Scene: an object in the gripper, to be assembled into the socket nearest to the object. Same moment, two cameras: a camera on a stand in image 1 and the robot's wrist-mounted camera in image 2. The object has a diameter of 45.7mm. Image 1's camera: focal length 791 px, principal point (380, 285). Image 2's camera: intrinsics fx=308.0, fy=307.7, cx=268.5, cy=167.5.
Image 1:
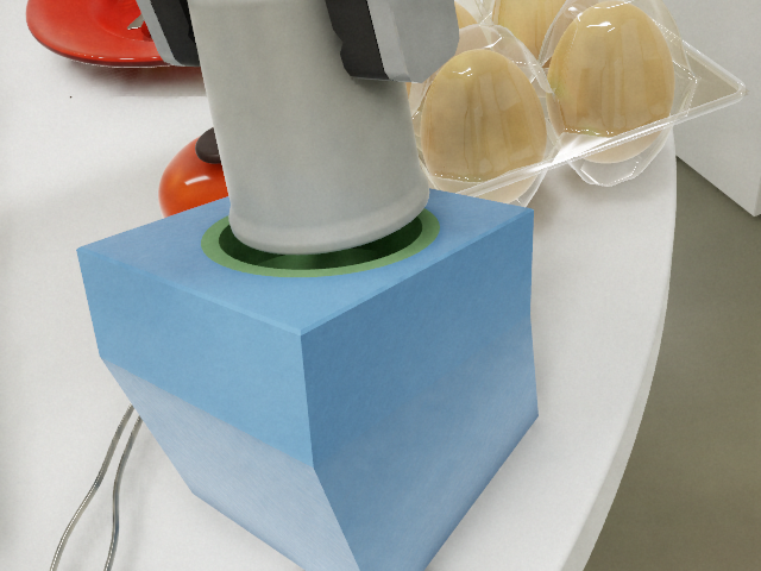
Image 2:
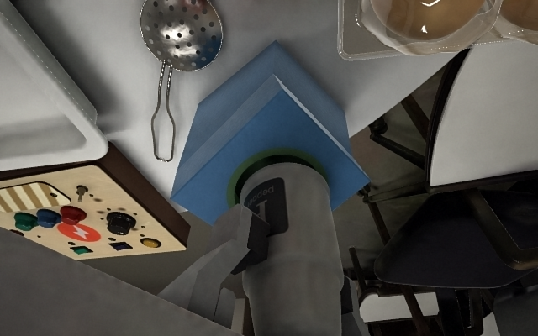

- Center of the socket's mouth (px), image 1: (321, 229)
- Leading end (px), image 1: (330, 207)
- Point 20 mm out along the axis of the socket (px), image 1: (314, 144)
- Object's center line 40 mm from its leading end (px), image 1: (295, 29)
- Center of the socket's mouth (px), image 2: (278, 193)
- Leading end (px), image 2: (284, 198)
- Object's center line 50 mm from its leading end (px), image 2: (293, 284)
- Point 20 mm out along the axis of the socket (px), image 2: (285, 217)
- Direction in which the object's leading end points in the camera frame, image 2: [-0.02, -0.59, 0.81]
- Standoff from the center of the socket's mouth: 5.1 mm
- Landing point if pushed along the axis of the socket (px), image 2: (283, 192)
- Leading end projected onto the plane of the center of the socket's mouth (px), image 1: (331, 228)
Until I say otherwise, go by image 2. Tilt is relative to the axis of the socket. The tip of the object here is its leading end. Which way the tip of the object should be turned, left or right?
It should be turned to the left.
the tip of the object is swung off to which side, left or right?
right
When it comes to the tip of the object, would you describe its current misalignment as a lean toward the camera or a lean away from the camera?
Toward
